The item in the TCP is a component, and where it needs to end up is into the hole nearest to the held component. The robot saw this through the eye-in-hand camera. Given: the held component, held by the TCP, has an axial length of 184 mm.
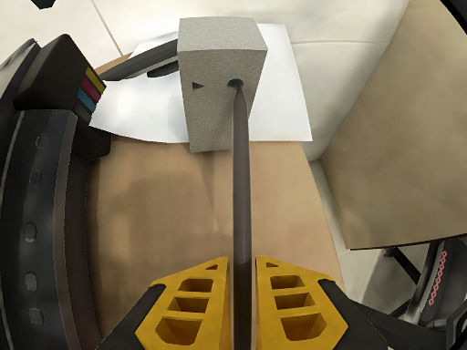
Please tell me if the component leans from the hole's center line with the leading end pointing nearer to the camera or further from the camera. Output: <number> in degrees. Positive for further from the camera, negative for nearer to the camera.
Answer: -3

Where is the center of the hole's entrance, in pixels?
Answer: [235, 84]

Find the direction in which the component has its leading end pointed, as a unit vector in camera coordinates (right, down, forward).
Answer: [-0.01, -0.96, 0.29]

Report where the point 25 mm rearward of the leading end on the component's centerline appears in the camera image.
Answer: [240, 120]

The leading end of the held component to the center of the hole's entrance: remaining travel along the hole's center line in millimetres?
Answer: 0.2 mm

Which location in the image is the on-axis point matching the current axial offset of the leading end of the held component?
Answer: [235, 84]

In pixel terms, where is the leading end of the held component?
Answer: [239, 85]

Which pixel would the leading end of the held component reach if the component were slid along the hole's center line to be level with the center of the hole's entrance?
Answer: [239, 84]
